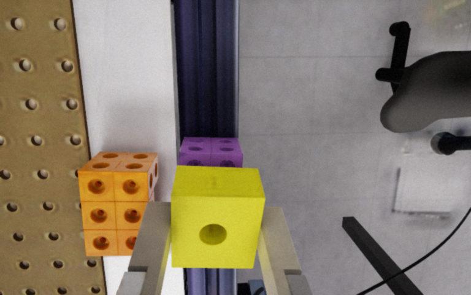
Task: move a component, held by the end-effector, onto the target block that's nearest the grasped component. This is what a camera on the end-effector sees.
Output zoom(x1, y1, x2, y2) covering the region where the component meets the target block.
zoom(150, 110, 290, 250)
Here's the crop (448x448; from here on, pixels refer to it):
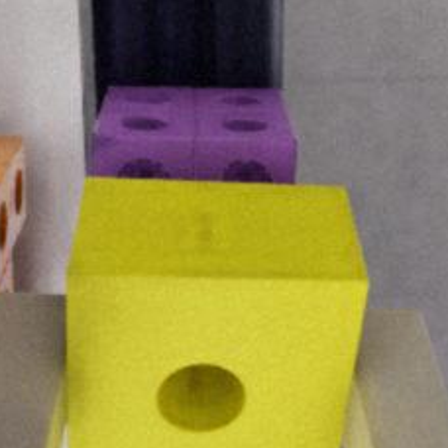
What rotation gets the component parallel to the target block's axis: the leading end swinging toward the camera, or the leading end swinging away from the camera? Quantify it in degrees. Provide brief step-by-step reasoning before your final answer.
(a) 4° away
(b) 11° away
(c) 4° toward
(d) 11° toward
If it were straight, the component would be seen about 26° from end-on
It's seen about 37° from end-on
Its back end leans 37 - 26 = 11° away from the camera, so its leading end points toward the camera
Answer: b
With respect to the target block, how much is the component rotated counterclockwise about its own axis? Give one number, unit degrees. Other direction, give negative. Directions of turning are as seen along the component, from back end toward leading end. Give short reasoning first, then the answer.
Across its leading end, its midline runs from (84, 288) to (330, 296)
Matched to the target block, that would run from (84, 292) to (330, 292)
So it's rolled about 2° clockwise
Answer: -2
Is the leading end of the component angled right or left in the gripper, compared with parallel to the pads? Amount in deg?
0°
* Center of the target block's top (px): (192, 273)
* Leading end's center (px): (208, 292)
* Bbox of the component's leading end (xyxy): [84, 174, 346, 394]
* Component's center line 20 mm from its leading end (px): (210, 360)
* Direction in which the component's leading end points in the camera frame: [-0.07, -0.46, 0.88]
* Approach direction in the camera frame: [-0.08, -0.28, 0.96]
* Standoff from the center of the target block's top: 8.6 mm
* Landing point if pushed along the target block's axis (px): (208, 274)
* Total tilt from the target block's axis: 11°
